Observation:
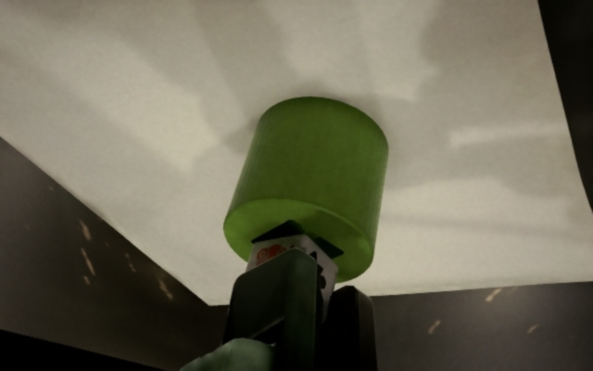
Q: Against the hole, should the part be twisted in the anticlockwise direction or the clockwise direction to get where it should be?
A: anticlockwise
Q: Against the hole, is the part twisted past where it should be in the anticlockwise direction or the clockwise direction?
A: clockwise
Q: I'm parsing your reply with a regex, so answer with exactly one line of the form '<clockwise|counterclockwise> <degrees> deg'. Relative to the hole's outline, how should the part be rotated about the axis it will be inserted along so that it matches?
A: counterclockwise 17.0 deg
